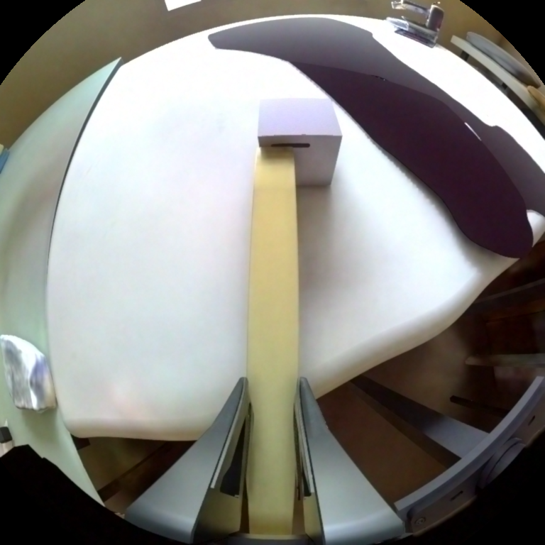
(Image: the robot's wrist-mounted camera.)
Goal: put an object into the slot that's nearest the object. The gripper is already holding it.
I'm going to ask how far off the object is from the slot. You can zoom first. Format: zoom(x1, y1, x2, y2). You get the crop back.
zoom(230, 120, 380, 270)
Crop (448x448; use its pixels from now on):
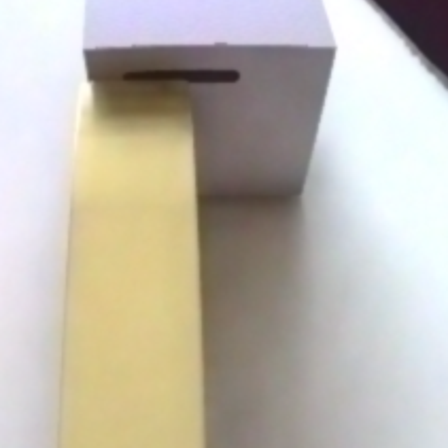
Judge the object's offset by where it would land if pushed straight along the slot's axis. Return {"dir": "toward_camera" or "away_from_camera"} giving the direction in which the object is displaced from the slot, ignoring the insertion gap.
{"dir": "away_from_camera"}
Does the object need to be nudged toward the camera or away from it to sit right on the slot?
Toward it
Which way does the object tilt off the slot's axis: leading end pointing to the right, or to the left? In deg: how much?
Right, 1°
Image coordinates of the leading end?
(134,84)
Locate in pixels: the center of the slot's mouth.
(181,76)
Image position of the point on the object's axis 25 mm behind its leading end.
(133,161)
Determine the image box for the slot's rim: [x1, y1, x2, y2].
[122, 69, 240, 84]
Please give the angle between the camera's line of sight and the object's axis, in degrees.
43°
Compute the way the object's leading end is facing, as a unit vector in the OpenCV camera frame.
[0.01, -0.96, 0.27]
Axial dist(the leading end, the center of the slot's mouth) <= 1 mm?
Yes
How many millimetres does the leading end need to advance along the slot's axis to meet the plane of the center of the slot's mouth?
0.6 mm
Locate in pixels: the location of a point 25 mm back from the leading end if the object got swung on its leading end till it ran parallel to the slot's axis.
(135,161)
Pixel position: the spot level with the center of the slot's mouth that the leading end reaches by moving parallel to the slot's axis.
(134,83)
